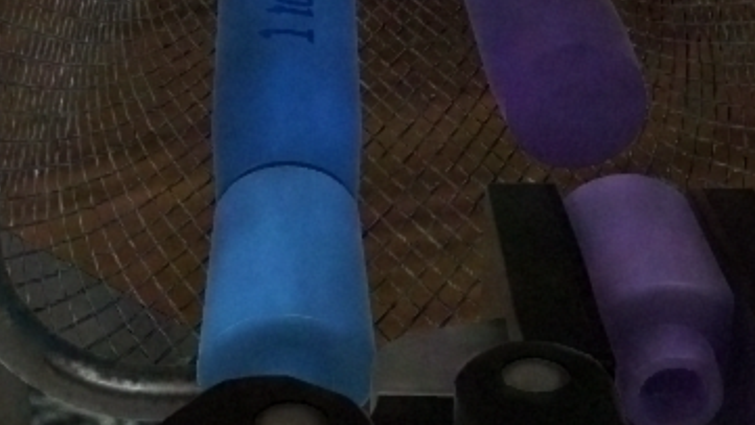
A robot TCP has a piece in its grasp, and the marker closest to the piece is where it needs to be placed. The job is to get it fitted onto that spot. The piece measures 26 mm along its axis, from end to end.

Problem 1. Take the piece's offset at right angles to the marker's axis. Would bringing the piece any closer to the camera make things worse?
No

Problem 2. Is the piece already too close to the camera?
No

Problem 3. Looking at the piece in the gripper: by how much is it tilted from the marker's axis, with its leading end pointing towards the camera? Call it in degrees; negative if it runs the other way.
1

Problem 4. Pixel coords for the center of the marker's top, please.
(577,107)

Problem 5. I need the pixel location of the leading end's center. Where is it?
(620,238)

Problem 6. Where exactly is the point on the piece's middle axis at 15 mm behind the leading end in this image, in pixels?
(647,325)

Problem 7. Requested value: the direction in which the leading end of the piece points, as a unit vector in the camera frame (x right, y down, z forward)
[-0.02, -0.44, 0.90]

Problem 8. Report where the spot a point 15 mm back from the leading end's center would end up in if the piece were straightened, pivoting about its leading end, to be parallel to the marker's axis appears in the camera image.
(648,323)

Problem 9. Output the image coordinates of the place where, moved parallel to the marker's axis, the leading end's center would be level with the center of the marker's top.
(591,152)
